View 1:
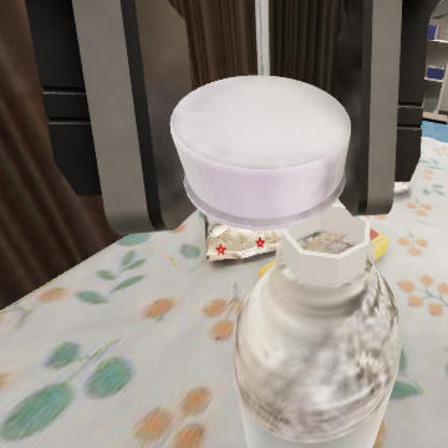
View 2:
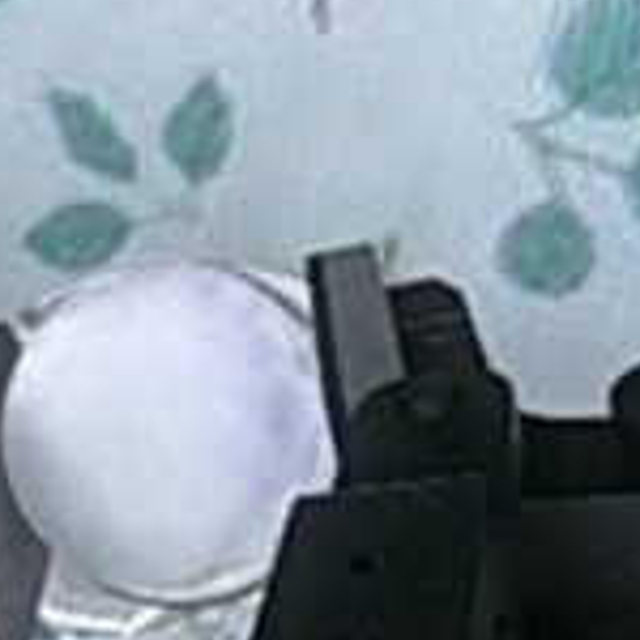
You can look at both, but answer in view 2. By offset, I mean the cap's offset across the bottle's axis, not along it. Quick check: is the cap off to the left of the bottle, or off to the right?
It's off to the right.
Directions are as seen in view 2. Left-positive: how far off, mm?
-12.4 mm
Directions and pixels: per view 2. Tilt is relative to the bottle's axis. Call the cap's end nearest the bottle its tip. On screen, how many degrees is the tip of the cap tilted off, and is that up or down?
15°, down
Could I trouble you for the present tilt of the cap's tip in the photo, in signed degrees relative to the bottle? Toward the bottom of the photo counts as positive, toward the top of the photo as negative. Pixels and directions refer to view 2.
+15°
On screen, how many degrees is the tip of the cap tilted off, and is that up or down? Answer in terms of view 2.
15°, down
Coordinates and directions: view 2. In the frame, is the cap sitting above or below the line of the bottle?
Above
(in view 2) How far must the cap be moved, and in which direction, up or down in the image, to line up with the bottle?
11.3 mm down
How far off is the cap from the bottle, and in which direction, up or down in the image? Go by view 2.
11.3 mm up
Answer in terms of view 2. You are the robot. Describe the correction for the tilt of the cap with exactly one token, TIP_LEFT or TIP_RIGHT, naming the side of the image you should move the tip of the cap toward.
TIP_LEFT
